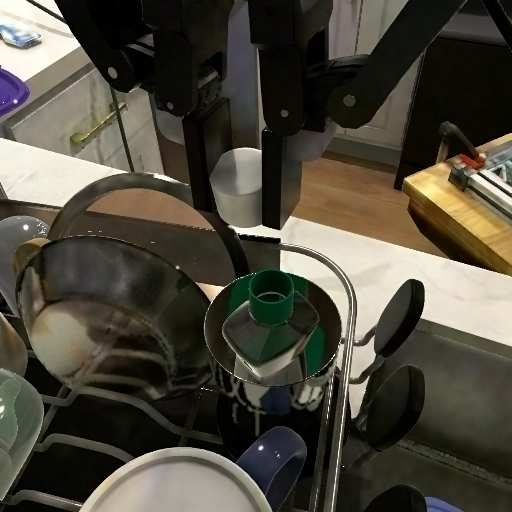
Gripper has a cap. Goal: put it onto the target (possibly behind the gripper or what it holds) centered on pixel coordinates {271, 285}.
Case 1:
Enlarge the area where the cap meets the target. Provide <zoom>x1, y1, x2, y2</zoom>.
<zoom>100, 120, 360, 380</zoom>
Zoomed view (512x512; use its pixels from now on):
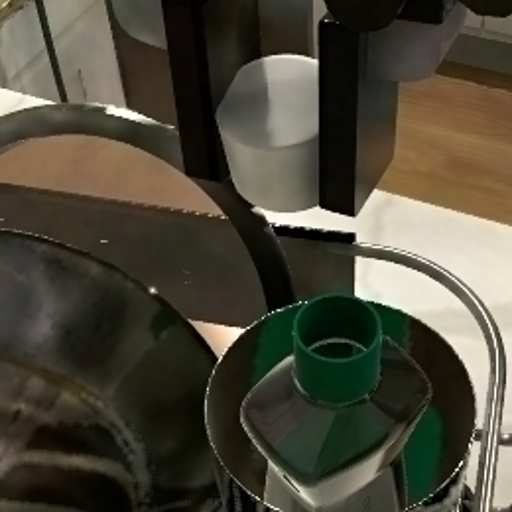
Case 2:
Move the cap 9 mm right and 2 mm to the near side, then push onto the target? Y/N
No. Tilt the cap's tail end 5 deg right and 10 deg to the far side, pivoting on its lower end. Then make that move, and guide it straight on.
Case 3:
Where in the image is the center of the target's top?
(337, 326)
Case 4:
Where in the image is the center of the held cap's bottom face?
(291, 164)
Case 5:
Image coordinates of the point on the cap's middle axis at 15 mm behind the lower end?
(281, 111)
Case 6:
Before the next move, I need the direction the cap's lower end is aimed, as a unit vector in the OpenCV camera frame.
[0.11, 0.54, 0.83]
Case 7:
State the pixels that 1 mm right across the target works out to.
4.4
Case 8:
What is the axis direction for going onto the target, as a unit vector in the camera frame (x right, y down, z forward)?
[0.02, 0.68, 0.73]
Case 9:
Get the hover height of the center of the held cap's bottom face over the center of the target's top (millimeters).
46 mm
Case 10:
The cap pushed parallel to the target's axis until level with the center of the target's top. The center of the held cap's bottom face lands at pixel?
(298, 319)
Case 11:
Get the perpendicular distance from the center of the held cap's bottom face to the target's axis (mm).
9 mm
